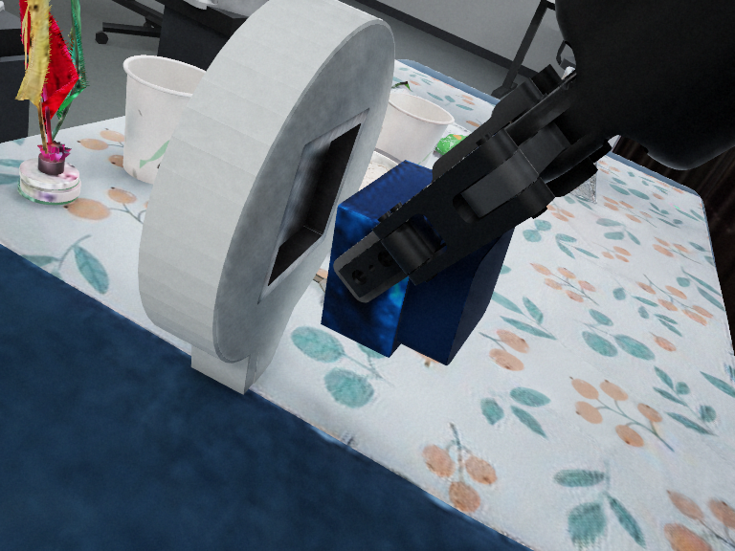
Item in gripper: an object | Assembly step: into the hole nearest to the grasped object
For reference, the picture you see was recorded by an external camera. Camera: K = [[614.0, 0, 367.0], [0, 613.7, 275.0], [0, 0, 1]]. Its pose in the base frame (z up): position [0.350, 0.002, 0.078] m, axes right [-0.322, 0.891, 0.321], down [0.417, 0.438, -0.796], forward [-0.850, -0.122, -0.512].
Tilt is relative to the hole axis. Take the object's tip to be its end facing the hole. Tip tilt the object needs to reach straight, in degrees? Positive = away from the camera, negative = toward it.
-12°
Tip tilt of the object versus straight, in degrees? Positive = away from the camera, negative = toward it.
+12°
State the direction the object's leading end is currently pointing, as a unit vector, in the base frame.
[-0.16, -0.98, -0.13]
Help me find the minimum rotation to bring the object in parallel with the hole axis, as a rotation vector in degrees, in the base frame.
[-8, 0, 9]
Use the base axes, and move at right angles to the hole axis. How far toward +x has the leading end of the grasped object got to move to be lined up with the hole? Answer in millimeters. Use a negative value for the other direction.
3.7
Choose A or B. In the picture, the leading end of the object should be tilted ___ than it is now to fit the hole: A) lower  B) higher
B
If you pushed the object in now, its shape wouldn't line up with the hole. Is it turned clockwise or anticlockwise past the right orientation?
It's turned anticlockwise past it.
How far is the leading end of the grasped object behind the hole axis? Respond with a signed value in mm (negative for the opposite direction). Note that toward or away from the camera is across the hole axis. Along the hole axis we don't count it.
7.5
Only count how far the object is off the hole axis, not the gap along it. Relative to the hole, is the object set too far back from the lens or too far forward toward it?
Too far back from the lens, 7.5 mm.
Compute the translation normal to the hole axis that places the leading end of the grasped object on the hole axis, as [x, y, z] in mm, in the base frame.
[3.7, 0.0, 9.3]
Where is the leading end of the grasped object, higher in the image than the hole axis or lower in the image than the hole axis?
Lower
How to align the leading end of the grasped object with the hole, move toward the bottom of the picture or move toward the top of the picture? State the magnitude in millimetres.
Up, 6.5 mm
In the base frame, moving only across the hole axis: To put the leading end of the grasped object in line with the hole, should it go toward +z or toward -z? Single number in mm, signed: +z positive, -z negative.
9.3
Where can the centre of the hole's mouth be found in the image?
[316, 201]
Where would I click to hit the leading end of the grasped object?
[364, 240]
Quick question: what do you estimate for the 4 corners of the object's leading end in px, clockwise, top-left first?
[337, 205], [406, 159], [384, 266], [320, 325]
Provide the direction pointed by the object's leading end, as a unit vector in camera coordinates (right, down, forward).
[-0.86, -0.39, 0.32]
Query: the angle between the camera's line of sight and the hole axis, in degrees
76 degrees
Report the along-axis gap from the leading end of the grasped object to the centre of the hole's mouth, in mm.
27.0 mm
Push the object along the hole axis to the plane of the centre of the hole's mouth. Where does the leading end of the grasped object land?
[313, 216]
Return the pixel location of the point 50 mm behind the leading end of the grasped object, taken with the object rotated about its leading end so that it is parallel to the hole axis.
[460, 287]
